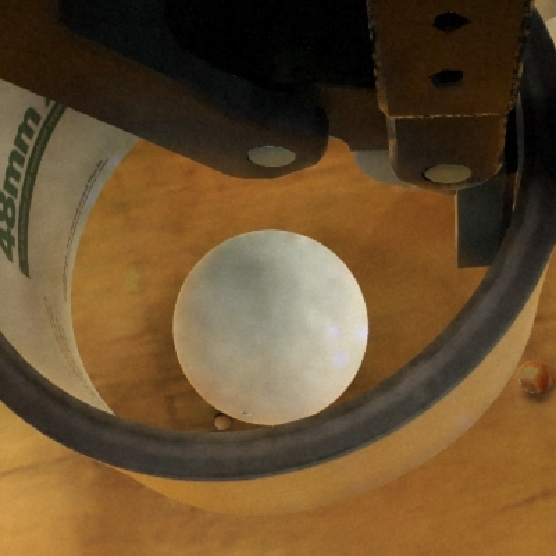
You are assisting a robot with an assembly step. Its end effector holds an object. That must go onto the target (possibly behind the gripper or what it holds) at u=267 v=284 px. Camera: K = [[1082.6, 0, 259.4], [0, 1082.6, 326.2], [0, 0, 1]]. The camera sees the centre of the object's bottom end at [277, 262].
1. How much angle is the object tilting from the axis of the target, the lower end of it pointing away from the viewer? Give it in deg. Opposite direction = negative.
8
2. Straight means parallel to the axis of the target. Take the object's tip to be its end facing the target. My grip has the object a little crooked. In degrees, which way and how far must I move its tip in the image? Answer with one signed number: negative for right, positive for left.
8°
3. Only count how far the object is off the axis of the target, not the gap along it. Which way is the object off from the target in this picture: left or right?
right
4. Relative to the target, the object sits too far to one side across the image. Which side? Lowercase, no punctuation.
right
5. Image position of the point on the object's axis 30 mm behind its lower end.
[246, 197]
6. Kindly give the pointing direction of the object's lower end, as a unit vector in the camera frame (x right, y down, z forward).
[0.17, 0.27, 0.95]
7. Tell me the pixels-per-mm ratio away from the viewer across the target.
4.7
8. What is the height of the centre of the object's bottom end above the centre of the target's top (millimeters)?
9.9 mm
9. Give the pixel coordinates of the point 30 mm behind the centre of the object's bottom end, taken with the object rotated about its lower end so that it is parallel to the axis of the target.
[274, 171]
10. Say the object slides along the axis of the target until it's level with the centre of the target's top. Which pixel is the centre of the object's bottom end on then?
[278, 286]
